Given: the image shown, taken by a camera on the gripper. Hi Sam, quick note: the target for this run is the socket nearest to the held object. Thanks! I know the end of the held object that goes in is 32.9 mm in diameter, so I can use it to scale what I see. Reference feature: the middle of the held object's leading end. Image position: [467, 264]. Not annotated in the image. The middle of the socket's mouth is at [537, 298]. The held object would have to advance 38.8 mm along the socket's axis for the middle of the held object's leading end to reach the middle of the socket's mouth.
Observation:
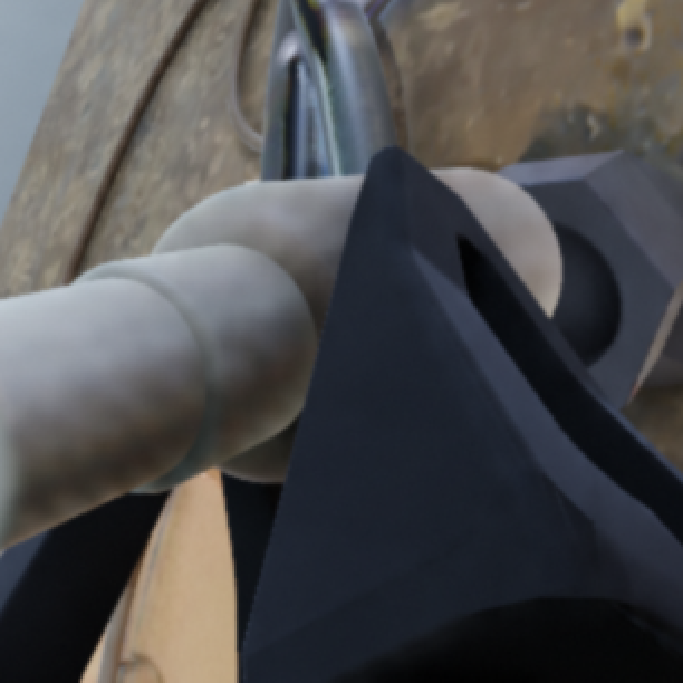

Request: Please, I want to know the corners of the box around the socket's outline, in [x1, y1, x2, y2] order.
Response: [460, 217, 620, 378]
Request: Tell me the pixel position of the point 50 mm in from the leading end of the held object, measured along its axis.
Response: [341, 306]
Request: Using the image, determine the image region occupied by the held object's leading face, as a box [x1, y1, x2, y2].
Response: [379, 169, 563, 360]
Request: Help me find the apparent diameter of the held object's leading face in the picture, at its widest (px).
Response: 194 px
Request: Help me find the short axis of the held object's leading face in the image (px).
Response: 180 px
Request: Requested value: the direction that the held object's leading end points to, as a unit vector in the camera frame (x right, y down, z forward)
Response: [0.45, 0.00, 0.89]
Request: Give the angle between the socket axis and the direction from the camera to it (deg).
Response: 25°
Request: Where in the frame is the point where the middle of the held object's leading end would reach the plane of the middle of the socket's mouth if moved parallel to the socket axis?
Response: [538, 216]
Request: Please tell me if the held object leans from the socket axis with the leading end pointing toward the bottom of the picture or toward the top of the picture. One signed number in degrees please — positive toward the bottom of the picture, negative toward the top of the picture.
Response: 9
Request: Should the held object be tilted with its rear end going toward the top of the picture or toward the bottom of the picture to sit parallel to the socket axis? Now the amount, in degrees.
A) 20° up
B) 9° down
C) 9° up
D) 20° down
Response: B
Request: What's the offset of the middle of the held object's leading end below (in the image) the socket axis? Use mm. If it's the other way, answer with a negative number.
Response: -17
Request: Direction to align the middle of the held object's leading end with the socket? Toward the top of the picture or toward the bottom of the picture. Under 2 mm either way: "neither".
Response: down
